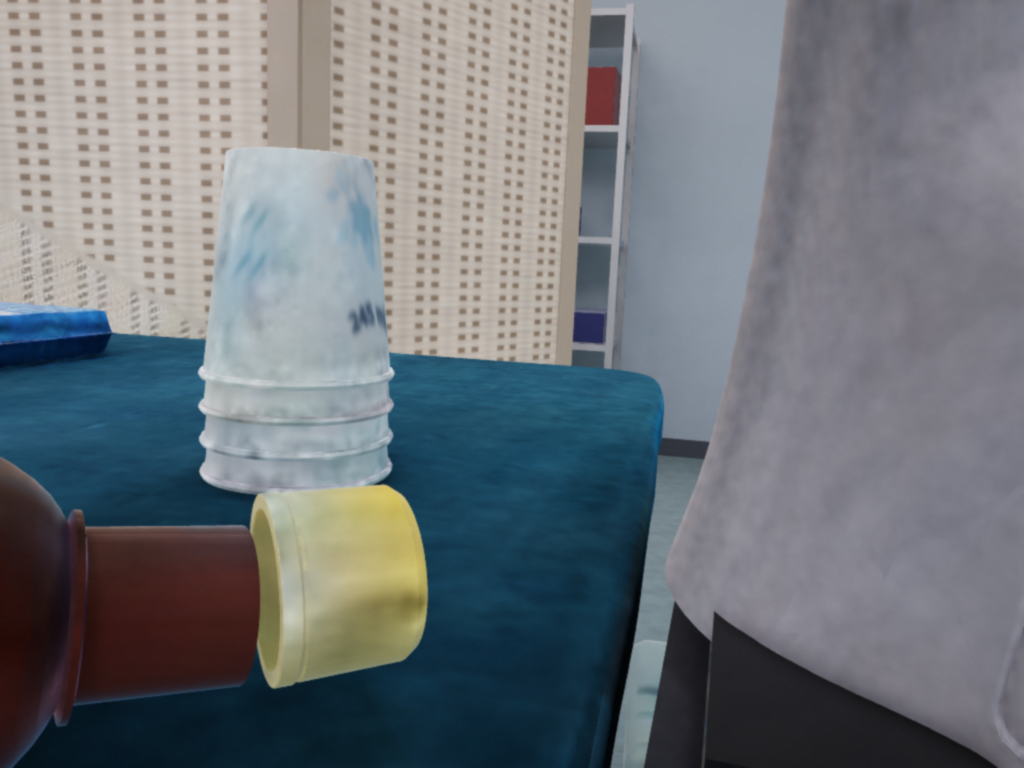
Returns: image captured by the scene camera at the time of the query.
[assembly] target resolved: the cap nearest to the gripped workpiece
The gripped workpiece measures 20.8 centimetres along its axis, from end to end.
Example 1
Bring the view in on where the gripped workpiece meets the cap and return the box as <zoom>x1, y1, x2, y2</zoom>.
<zoom>0, 418, 350, 768</zoom>
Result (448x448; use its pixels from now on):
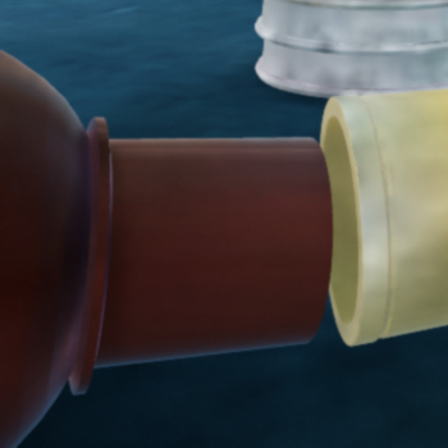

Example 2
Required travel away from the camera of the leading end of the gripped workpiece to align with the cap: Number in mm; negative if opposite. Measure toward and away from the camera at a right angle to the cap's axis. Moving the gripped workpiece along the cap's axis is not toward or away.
0.2

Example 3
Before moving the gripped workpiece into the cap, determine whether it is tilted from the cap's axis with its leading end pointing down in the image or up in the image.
down

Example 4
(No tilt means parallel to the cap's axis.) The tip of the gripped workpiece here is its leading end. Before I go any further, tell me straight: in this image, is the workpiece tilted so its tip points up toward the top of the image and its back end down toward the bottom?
No

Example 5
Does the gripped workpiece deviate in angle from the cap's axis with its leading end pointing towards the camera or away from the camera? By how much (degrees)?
away, 7°

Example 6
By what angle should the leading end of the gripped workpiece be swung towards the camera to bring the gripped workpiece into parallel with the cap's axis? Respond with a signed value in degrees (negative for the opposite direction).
7
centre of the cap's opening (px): (338, 218)
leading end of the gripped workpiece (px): (307, 237)
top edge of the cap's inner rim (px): (330, 116)
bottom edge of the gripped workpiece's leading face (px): (306, 343)
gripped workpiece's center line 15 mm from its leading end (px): (176, 247)
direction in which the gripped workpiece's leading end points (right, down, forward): [0.84, 0.08, 0.54]
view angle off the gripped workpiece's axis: 75°
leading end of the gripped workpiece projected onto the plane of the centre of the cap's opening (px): (340, 232)
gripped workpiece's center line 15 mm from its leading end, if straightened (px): (175, 257)
